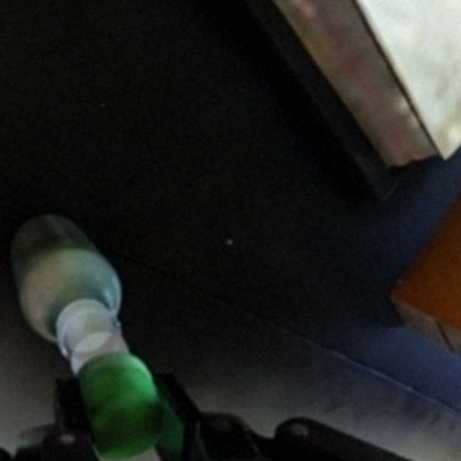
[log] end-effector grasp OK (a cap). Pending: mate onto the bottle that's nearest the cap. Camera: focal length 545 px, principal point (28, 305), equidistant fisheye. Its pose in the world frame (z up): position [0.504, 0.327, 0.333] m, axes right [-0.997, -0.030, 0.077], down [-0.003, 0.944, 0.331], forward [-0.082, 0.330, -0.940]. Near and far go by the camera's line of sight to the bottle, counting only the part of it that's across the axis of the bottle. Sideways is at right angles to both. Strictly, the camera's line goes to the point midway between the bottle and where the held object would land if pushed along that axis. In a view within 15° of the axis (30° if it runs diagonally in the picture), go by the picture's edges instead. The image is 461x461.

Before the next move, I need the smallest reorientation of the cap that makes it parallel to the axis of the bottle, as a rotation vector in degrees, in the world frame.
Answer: [8, -2, 0]

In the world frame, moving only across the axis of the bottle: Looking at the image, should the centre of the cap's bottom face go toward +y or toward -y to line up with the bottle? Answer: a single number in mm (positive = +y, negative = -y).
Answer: -0.2

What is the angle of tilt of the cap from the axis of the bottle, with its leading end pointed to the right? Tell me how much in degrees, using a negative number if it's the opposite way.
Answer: 5.1

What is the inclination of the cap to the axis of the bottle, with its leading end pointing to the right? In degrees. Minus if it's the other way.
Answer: 5.1

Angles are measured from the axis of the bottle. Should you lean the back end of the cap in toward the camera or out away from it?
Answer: toward

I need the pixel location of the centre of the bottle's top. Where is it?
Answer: (100, 359)

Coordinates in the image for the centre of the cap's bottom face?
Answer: (110, 384)

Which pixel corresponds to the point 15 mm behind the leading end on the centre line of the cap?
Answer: (119, 413)

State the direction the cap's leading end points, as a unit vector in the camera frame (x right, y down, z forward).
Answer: [-0.05, -0.46, 0.89]

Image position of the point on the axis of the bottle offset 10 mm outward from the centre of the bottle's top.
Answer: (106, 372)

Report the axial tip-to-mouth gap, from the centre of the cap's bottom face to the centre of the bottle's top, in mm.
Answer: 18.7 mm

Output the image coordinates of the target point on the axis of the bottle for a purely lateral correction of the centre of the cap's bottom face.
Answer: (111, 384)

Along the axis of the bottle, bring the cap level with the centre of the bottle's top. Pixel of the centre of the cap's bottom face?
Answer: (99, 359)

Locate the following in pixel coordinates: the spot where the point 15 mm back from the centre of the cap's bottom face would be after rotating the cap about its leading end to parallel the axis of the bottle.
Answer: (121, 407)

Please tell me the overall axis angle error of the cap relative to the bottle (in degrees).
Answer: 8.4 deg
